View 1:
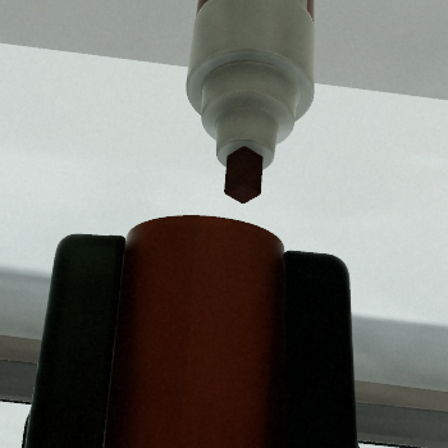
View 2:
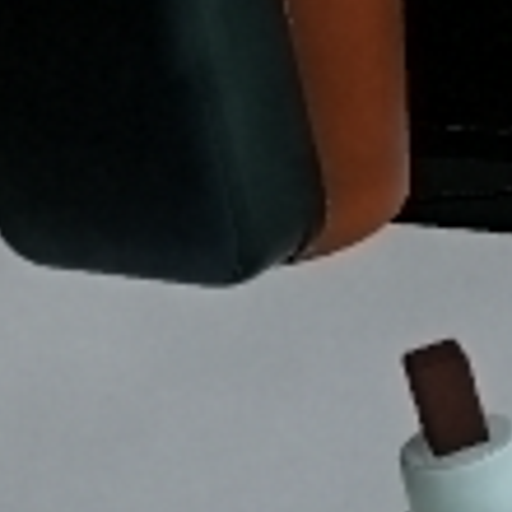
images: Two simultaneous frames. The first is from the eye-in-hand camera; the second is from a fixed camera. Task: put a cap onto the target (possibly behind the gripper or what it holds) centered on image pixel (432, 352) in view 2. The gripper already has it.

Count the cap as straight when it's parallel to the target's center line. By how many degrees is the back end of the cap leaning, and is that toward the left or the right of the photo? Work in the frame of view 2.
10°, toward the right.
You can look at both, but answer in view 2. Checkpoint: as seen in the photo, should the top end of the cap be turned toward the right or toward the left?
left
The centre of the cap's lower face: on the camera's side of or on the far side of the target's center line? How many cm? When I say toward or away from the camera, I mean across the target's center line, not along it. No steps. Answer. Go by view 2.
far side, 0.19 cm
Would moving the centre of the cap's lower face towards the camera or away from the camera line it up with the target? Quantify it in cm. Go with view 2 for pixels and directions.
towards, 0.19 cm
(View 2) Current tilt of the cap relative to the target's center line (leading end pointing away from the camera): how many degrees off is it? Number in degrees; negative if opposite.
8
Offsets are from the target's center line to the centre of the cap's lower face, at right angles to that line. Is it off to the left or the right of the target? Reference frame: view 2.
left
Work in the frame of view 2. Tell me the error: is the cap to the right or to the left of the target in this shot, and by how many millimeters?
To the left, 7.5 millimeters
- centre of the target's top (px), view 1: (242, 194)
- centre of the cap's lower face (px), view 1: (205, 242)
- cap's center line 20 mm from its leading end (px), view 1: (192, 422)
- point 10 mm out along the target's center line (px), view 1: (237, 262)
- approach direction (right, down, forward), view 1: [0.09, -0.78, 0.62]
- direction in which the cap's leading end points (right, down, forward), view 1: [0.07, -0.90, 0.43]
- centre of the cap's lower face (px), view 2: (258, 201)
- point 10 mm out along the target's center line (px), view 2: (390, 203)
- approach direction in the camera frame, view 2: [0.27, 0.89, 0.36]
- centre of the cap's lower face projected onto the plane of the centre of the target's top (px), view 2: (311, 376)
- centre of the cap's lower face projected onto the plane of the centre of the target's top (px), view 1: (213, 160)
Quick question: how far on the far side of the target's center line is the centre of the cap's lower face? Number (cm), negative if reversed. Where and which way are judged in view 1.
-0.67
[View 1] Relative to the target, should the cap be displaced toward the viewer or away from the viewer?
Away from the viewer
